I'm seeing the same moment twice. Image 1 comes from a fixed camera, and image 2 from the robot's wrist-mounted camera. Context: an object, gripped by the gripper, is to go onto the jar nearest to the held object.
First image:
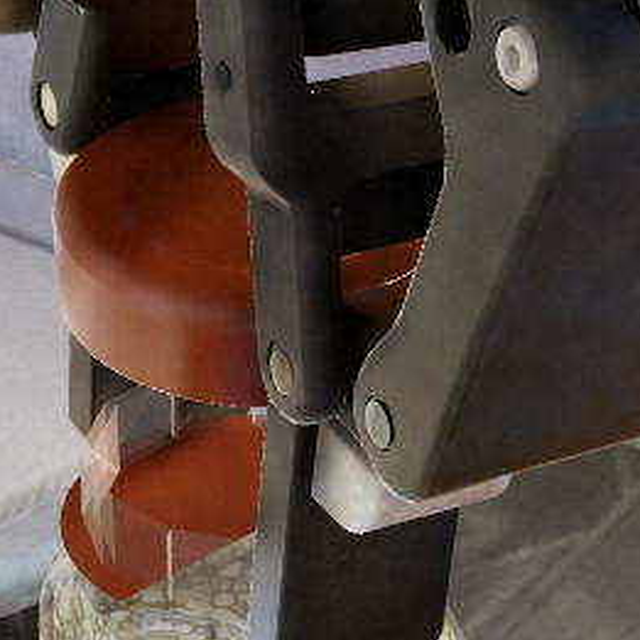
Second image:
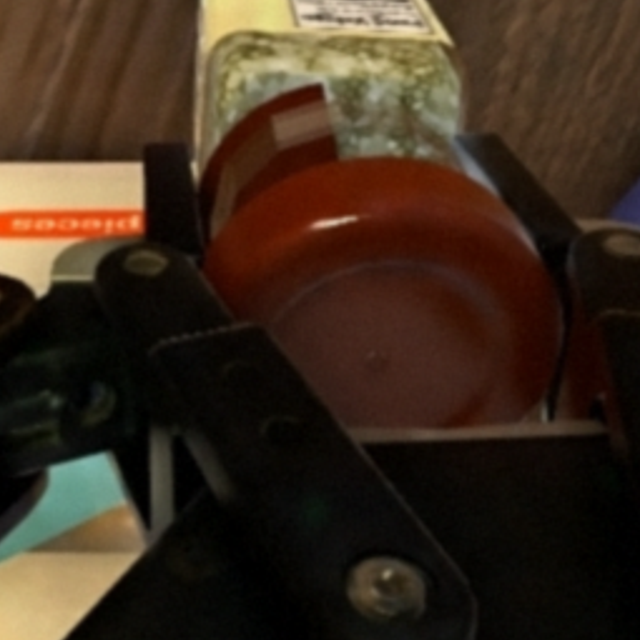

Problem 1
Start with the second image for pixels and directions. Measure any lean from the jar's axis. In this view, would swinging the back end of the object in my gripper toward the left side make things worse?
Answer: No

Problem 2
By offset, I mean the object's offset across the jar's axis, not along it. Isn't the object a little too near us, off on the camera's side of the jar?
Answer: Yes

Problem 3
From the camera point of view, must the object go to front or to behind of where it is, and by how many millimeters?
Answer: To behind, 2 mm

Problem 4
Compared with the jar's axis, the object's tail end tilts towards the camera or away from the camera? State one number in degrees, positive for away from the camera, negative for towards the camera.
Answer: 3
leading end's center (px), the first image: [266, 288]
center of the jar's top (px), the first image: [254, 447]
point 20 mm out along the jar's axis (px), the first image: [253, 294]
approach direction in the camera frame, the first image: [-0.07, 0.82, 0.56]
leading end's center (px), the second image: [359, 306]
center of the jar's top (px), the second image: [345, 242]
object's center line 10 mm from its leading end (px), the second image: [375, 354]
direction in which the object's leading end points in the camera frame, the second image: [-0.04, -0.51, 0.86]
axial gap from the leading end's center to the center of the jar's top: 20 mm
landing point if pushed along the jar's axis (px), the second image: [340, 231]
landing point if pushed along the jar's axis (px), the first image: [266, 439]

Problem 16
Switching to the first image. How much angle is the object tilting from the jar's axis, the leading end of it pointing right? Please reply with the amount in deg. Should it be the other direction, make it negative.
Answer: 1

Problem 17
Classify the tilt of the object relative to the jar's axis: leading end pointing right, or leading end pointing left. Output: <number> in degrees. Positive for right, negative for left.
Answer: 1
